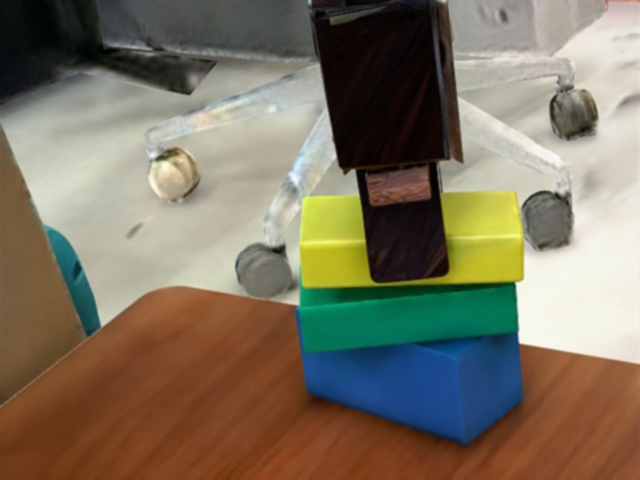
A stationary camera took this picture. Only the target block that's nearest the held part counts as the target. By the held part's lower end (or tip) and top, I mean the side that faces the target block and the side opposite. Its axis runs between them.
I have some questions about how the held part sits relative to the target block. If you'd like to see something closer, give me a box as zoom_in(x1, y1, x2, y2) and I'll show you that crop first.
zoom_in(260, 100, 640, 480)
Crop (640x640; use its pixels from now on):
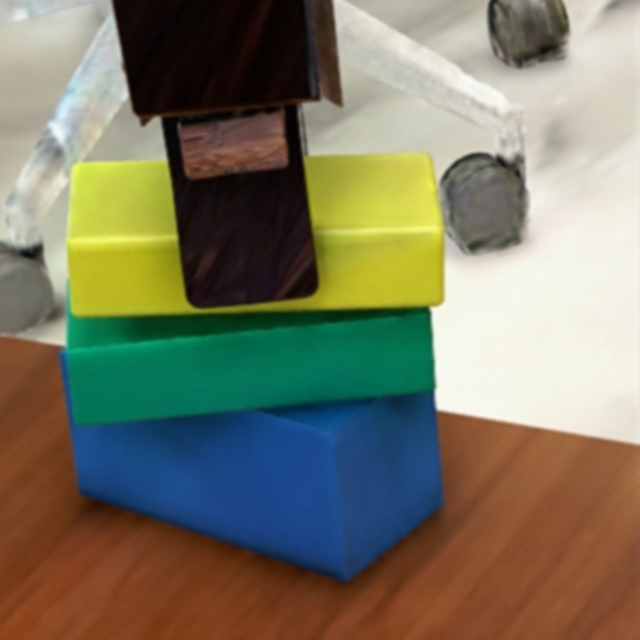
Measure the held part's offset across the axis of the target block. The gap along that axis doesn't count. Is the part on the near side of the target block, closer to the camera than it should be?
Yes
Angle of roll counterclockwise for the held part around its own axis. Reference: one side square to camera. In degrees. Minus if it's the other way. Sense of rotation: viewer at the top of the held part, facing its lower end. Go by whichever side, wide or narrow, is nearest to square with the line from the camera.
0
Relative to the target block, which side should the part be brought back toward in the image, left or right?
Left
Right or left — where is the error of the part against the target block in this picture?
Right
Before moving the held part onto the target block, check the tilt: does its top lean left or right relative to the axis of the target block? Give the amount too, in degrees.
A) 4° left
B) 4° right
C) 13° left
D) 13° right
B
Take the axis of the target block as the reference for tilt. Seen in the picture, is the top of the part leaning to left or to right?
right
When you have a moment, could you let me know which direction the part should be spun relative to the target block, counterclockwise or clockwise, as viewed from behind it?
Counterclockwise
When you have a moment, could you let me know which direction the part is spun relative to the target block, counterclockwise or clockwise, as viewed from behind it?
Clockwise
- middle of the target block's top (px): [244, 293]
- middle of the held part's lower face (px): [255, 274]
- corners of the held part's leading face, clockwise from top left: [76, 240], [432, 229], [445, 310], [70, 321]
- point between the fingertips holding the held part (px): [252, 251]
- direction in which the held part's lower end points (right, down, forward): [0.05, 0.89, 0.45]
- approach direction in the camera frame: [0.11, 0.90, 0.43]
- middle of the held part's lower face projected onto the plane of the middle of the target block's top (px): [258, 304]
